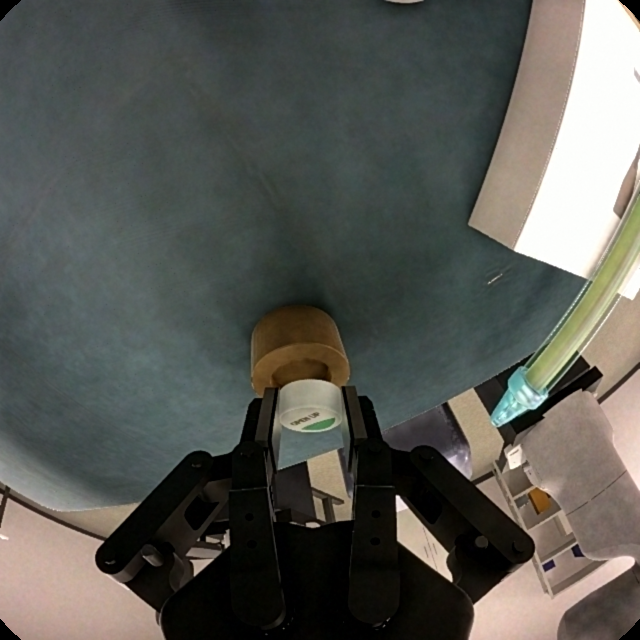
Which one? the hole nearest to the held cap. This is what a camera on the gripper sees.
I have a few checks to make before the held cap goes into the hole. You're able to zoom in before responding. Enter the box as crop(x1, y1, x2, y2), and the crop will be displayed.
crop(240, 310, 390, 460)
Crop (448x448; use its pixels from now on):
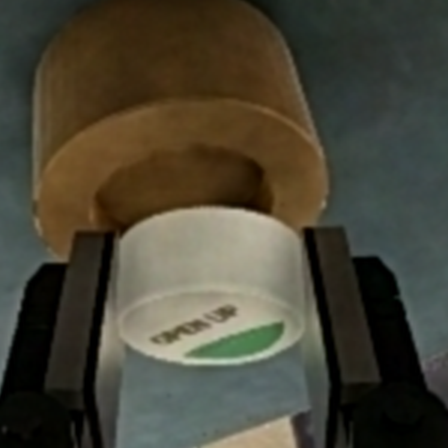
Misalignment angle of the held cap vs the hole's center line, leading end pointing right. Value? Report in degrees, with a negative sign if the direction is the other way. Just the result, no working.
+9
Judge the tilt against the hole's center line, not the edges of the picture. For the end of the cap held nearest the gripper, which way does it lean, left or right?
left
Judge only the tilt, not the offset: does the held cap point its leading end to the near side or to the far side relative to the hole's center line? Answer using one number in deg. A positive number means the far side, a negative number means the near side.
-8
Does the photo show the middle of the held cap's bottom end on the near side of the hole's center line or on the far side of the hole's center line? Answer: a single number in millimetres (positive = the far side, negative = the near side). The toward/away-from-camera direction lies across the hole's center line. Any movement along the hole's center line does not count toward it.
+0.5
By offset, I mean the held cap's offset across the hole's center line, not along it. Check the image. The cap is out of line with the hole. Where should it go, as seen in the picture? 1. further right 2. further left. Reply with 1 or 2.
2
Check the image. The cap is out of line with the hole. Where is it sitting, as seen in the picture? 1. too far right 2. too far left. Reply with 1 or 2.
1
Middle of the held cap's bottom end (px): (210, 255)
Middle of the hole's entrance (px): (183, 209)
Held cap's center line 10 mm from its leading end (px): (210, 309)
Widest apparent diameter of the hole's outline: 184 px
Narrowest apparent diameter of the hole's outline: 120 px
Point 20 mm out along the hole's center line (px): (198, 303)
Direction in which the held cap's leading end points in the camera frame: [-0.02, -0.73, 0.68]
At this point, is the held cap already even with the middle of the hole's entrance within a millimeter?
No
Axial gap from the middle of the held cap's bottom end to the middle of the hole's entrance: 10.4 mm
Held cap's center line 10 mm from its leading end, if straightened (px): (219, 304)
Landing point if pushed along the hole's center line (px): (201, 208)
